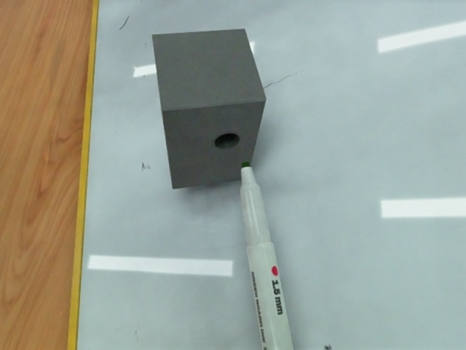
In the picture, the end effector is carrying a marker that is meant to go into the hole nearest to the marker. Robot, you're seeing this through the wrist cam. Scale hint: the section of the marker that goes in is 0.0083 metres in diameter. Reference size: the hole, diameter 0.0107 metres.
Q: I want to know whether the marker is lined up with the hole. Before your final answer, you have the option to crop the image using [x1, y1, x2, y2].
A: [160, 100, 320, 260]
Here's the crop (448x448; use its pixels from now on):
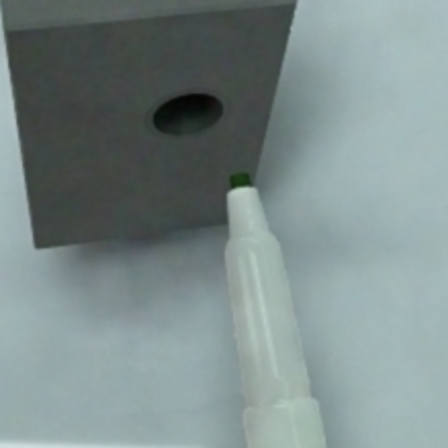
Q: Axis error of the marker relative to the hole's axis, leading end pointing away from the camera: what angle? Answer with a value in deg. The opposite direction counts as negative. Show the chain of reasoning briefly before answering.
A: If it were straight, the marker would be seen about 61° from end-on
It's seen about 68° from end-on
Its tail end leans 68 - 61 = 7° further from the camera, so its leading end points nearer to the camera
Answer: -7
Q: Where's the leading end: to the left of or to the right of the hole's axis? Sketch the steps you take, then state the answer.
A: Leading end at (239, 176), hole at (188, 115)
Gap along the axis ≈ 13.5 mm
Pushed straight in, it lands at (220, 99)
Its miss has a component of 34.8 px to the right
Scale that way ≈ 6.78 px/mm
Offset = 34.8 / 6.78 = 5.1 mm
Answer: Right
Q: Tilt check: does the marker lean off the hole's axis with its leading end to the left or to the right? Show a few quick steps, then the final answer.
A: Leading end at (239, 176)
30 mm back along its center line: (276, 386)
If it were straight, that would be at (288, 376)
The difference has a component of 13.7 px to the left
At about 7.81 px/mm, that's 13.7 / 7.81 = 1.8 mm
Its tail end leans asin(1.8 / 30) = 3° that way, so its leading end points to the right
Answer: Right
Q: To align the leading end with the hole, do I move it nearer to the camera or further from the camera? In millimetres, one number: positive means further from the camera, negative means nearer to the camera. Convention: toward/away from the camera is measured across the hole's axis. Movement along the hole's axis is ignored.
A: 2.1
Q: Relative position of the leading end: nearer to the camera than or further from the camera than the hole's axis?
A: Nearer
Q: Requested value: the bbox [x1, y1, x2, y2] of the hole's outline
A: [152, 93, 223, 135]
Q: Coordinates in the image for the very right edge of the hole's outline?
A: (223, 106)
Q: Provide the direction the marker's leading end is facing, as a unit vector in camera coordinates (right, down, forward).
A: [-0.15, -0.92, 0.35]
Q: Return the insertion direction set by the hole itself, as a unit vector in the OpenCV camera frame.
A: [-0.19, -0.86, 0.47]
